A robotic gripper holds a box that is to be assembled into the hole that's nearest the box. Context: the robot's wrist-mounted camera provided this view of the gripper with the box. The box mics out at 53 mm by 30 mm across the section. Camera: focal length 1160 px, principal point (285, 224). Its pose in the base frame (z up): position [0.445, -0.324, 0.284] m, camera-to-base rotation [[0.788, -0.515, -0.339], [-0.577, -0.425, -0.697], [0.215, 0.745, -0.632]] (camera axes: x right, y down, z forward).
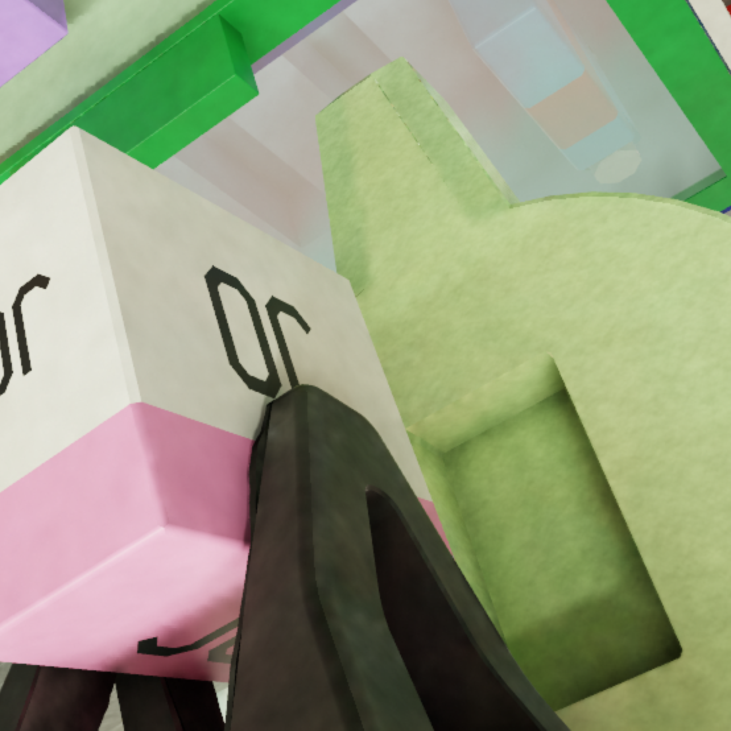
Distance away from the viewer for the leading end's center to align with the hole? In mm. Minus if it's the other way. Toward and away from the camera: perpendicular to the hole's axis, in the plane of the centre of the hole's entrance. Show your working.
Leading end at (325, 472), hole at (526, 529)
Gap along the axis ≈ 36.6 mm
Pushed straight in, it lands at (444, 531)
Its miss has a component of 73.5 px away from the viewer
Scale that way ≈ 5.4 px/mm
Offset = 73.5 / 5.4 = 13.6 mm
Answer: -13.6
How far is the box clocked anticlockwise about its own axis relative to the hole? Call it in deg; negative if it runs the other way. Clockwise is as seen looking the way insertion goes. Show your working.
Across its leading end, its midline runs from (277, 326) to (381, 647)
Matched to the hole, that would run from (279, 325) to (380, 648)
So it's rolled about 1° anticlockwise
Answer: 1
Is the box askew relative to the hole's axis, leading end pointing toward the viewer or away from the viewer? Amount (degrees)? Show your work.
Leading end at (325, 472)
50 mm back along its center line: (82, 390)
If it were straight, that would be at (90, 355)
The difference has a component of 8.1 px toward the viewer
At about 5.47 px/mm, that's 8.1 / 5.47 = 1.5 mm
Its back end leans asin(1.5 / 50) = 2° that way, so its leading end points away from the viewer
Answer: 2° away
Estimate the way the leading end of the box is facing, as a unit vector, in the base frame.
[0.04, -1.00, -0.07]
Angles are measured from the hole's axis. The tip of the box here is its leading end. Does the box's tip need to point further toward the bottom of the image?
Yes
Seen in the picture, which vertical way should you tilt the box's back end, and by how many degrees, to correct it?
Up, 5°
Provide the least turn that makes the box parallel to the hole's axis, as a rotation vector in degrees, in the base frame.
[-4, 0, -2]
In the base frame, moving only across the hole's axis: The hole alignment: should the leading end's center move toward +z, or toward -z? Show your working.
Move toward the bottom of the picture ≈ -6.6 mm, along [-0.76, 0.00, 0.65]
Move away from the viewer ≈ -13.6 mm, along [-0.65, 0.00, -0.76]
z: -6.6 × 0.65 + -13.6 × -0.76 = 6.0 mm
Answer: +z
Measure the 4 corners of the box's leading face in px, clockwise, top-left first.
(209, 372), (350, 277), (473, 600), (296, 691)
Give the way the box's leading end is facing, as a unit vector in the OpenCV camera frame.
[0.59, 0.35, 0.73]
